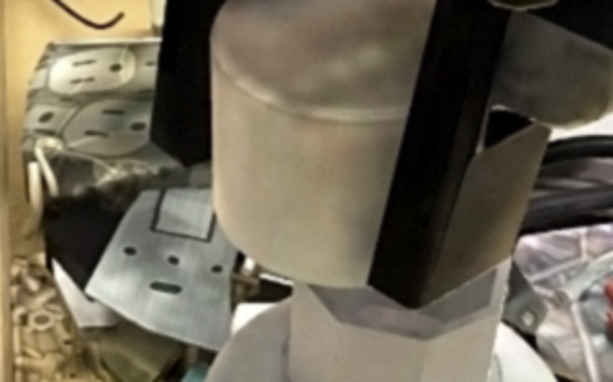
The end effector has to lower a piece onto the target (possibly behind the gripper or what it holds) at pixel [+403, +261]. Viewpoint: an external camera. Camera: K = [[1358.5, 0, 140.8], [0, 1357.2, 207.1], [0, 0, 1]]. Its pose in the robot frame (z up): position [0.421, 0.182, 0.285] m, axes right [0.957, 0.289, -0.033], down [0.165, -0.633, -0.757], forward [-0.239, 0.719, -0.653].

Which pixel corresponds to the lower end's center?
[342, 200]
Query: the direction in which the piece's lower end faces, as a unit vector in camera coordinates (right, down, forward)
[0.05, 0.76, 0.65]
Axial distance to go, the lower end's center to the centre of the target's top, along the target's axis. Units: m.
0.0041 m
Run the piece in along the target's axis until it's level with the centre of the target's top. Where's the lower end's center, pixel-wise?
[340, 224]
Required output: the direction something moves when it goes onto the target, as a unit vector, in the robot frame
[0.00, 0.00, -1.00]
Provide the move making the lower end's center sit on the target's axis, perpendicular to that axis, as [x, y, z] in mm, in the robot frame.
[8.7, -4.9, 0.0]
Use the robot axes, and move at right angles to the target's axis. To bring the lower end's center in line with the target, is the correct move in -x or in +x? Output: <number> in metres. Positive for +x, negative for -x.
0.0087
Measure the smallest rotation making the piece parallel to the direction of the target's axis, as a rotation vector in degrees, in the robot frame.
[0, 1, 0]
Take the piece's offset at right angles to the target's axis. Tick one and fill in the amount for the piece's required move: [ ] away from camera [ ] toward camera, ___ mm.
Toward camera, 5.7 mm
